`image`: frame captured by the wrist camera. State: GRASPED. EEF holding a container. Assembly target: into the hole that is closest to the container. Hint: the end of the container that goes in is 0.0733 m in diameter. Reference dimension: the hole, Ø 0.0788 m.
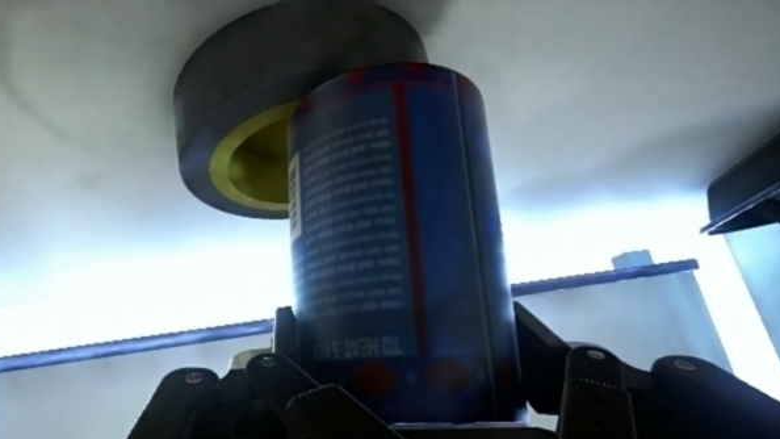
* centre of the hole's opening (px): [312, 164]
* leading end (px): [382, 127]
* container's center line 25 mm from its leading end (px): [387, 187]
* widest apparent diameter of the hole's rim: 173 px
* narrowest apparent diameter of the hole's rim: 89 px
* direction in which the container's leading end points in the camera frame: [-0.03, -0.97, 0.24]
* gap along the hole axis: 8.8 mm
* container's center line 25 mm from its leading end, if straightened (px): [396, 185]
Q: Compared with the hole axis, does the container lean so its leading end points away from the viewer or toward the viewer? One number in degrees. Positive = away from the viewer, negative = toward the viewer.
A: -0.2
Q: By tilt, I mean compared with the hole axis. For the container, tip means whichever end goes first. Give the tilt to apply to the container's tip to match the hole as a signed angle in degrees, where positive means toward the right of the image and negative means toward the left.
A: -7.8°
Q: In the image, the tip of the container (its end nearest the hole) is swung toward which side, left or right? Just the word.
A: right
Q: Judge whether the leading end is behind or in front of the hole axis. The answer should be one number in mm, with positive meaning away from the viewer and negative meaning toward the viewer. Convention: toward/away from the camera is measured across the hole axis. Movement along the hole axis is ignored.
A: -29.7
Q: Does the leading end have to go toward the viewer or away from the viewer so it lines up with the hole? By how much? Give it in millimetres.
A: 29.7 mm away
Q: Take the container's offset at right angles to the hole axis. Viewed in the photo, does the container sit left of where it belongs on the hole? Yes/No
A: No
